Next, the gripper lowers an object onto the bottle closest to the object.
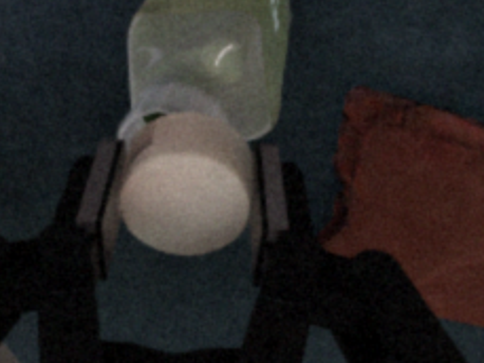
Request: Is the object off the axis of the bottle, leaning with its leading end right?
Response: No

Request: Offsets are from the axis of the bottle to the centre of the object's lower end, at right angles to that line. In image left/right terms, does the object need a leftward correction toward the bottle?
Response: Yes

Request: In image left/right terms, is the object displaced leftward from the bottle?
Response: No

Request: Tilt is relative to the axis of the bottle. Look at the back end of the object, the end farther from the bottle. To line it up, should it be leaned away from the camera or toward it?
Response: Away

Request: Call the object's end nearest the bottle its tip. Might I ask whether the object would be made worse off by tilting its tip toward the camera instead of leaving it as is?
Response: No
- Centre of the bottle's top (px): (167, 153)
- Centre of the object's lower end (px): (189, 166)
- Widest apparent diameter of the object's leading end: 127 px
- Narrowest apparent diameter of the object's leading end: 103 px
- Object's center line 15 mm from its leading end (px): (185, 197)
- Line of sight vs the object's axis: 36°
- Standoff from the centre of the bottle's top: 4 mm
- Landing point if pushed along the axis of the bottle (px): (192, 159)
